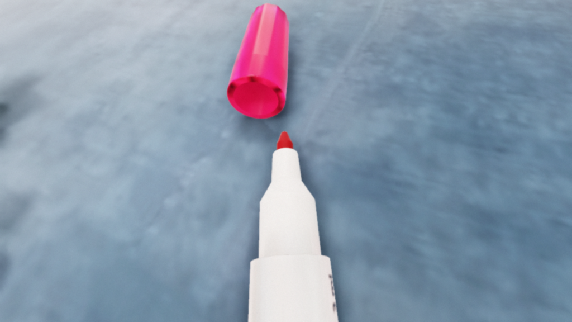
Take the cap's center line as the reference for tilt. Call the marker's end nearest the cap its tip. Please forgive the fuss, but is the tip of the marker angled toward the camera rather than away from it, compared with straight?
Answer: No
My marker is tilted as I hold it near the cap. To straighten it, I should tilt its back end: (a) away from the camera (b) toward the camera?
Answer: a
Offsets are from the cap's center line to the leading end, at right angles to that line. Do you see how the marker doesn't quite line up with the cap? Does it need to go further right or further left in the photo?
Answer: It needs to go further left.
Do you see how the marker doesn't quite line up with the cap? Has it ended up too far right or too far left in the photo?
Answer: It's ended up too far right.
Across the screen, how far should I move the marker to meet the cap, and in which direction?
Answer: 8.9 mm to the left
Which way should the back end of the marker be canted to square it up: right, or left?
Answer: It should be canted left.
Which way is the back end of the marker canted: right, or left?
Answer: It's canted right.
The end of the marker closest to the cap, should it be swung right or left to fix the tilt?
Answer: It should be swung right.
